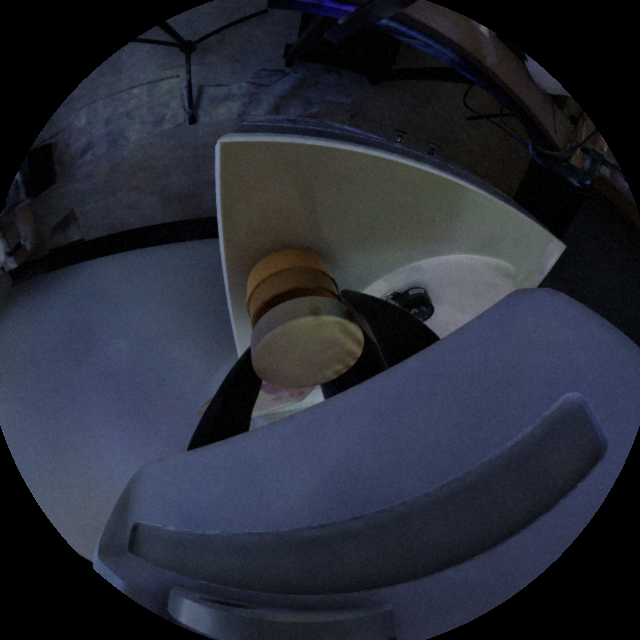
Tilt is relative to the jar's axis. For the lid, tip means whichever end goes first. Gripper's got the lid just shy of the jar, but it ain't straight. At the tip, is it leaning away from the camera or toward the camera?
Away
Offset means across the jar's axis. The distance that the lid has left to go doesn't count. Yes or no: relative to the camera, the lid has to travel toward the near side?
Yes
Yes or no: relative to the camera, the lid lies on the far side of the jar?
Yes
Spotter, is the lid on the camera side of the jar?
No
